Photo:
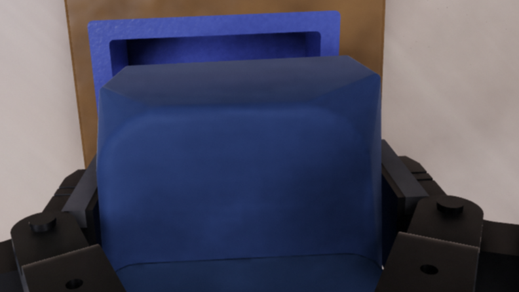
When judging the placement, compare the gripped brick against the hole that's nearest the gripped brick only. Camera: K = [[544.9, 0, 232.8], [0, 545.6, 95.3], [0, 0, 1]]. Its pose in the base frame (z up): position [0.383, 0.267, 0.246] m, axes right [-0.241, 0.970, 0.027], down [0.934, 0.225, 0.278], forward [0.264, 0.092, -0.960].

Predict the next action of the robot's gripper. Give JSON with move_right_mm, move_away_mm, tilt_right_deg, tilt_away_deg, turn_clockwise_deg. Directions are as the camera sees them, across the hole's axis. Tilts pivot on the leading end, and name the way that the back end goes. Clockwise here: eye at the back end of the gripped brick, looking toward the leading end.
{"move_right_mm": -6.3, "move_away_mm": -3.9, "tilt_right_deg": 1, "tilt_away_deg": 4, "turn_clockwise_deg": 0}

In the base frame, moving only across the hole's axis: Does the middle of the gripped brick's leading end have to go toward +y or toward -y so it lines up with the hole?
-y

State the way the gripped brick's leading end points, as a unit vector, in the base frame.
[0.07, 0.03, -1.00]

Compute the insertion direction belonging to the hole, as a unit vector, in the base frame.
[0.00, 0.00, -1.00]

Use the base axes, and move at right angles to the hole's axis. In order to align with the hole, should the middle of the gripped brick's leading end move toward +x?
No

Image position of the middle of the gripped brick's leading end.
x=242, y=170

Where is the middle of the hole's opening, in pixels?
x=219, y=137

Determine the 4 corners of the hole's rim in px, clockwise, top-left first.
x=108, y=40, x=320, y=31, x=319, y=224, x=128, y=233

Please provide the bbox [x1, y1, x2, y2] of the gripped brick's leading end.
[123, 54, 350, 276]

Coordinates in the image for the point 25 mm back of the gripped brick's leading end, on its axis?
x=244, y=204

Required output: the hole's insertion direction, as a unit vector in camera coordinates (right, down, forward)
[-0.03, -0.28, 0.96]

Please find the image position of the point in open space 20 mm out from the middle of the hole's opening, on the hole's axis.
x=220, y=161

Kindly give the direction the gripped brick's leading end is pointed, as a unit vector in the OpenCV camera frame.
[-0.01, -0.21, 0.98]

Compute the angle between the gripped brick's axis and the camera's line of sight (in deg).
20°

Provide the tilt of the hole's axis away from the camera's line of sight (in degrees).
21°

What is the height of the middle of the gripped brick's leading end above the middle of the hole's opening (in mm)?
18.6 mm

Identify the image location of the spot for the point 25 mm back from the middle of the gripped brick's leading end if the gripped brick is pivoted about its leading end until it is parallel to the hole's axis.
x=246, y=210

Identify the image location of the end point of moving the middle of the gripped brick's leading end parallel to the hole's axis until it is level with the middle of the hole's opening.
x=239, y=147
